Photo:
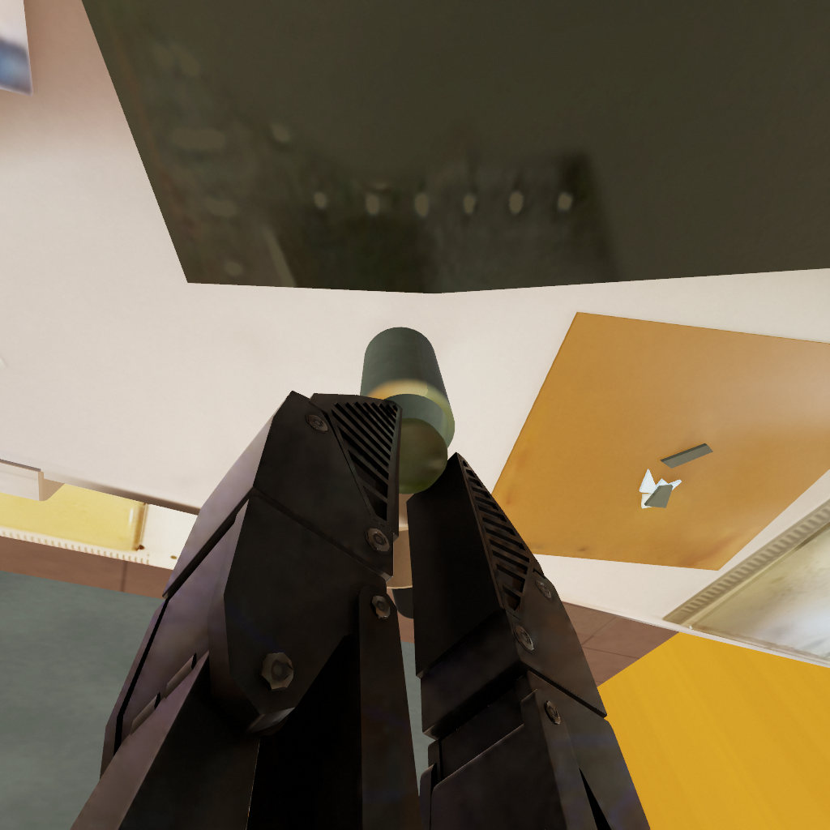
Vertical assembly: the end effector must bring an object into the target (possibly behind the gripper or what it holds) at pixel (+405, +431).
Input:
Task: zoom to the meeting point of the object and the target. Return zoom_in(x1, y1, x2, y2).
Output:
zoom_in(320, 360, 480, 520)
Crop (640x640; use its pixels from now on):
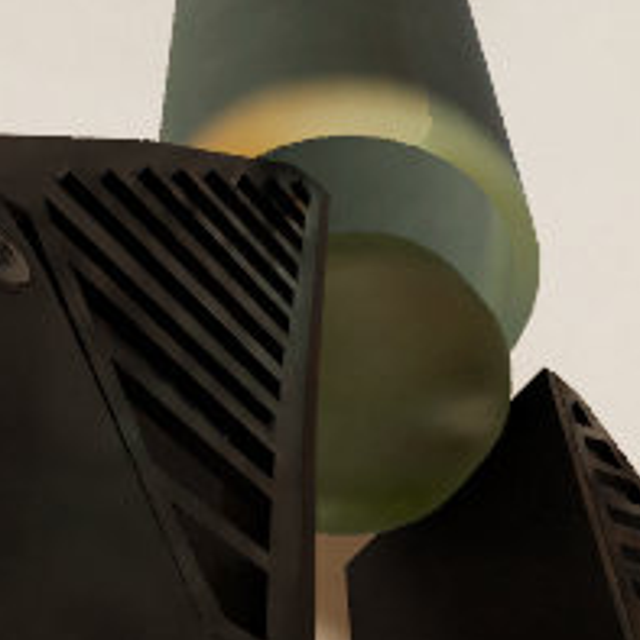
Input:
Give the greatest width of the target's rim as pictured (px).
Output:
345 px
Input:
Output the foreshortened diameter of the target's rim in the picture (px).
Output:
281 px
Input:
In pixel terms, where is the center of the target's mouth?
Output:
[343, 285]
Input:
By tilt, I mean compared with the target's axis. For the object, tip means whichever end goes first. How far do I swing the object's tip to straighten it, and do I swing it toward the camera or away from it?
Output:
14°, toward the camera
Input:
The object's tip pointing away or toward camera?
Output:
away
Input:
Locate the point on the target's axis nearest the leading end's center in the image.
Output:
[350, 368]
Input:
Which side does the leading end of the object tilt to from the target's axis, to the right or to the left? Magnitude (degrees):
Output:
left, 10°
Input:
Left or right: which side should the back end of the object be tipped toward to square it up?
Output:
Left
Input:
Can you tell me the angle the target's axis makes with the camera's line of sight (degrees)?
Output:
35°
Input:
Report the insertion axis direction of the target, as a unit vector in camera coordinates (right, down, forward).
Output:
[-0.07, -0.53, 0.84]
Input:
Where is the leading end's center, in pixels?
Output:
[349, 369]
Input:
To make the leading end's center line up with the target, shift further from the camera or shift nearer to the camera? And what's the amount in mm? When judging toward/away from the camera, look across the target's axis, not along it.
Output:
nearer, 0.1 mm
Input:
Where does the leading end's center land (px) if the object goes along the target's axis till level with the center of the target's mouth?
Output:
[342, 287]
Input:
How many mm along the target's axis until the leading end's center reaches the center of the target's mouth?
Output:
12.8 mm
